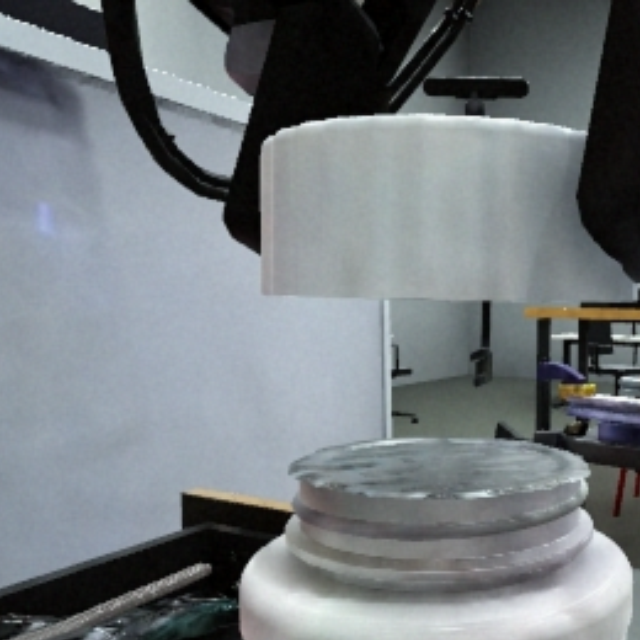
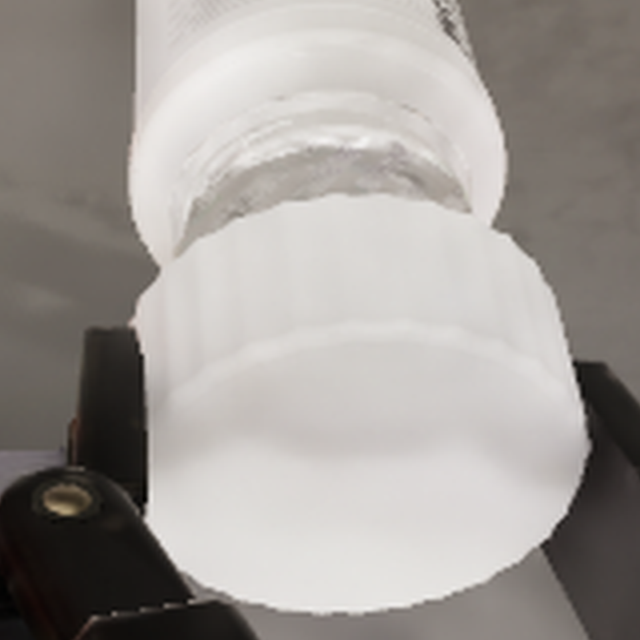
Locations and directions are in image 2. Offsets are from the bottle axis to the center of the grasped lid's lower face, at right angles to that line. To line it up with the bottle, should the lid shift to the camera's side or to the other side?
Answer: the other side
